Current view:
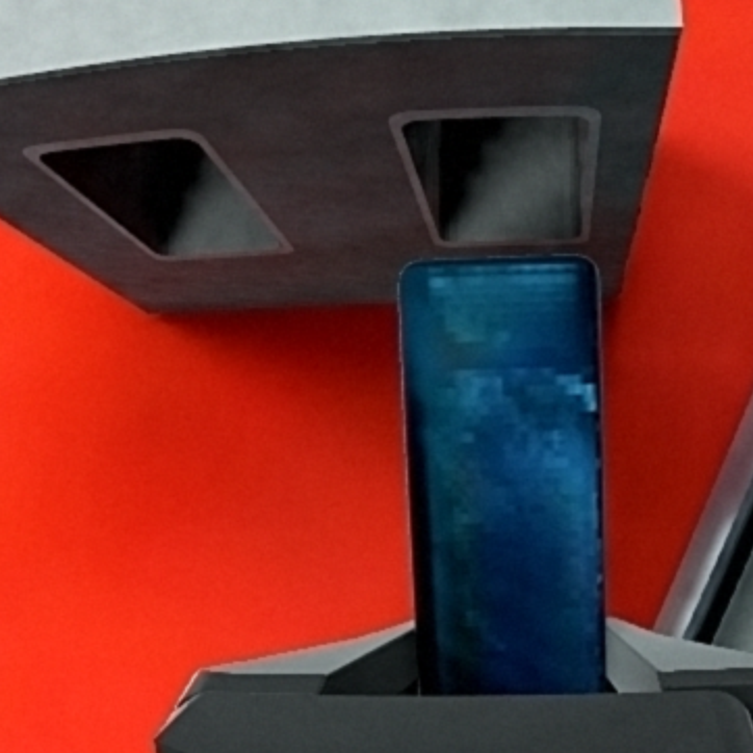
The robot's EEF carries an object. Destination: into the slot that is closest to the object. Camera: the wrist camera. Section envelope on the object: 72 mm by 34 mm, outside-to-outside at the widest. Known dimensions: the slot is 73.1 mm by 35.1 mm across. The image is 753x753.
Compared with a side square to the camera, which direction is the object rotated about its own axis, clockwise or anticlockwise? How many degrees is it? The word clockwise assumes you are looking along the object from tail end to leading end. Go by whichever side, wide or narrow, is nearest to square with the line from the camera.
2° anticlockwise
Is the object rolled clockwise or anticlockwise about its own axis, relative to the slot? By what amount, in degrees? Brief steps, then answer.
Across its leading end, its midline runs from x=424, y=264 to x=585, y=259
Matched to the slot, that would run from x=424, y=264 to x=585, y=259
So it's rolled about 0°
Answer: 0°
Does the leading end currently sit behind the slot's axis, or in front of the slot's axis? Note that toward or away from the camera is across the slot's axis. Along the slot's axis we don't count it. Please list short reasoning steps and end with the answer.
Leading end at x=504, y=261, slot at x=503, y=188
Gap along the axis ≈ 20.6 mm
Pushed straight in, it lands at x=503, y=166
Its miss has a component of 22.0 px toward the viewer
Scale that way ≈ 1.74 px/mm
Offset = 22.0 / 1.74 = 12.6 mm
Answer: In front
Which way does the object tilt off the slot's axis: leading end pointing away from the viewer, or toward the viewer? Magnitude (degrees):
15° toward
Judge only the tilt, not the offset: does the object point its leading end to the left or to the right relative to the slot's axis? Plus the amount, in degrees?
1° left
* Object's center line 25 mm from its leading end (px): x=508, y=386
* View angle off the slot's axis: 69°
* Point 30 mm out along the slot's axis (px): x=505, y=322
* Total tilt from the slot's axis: 15°
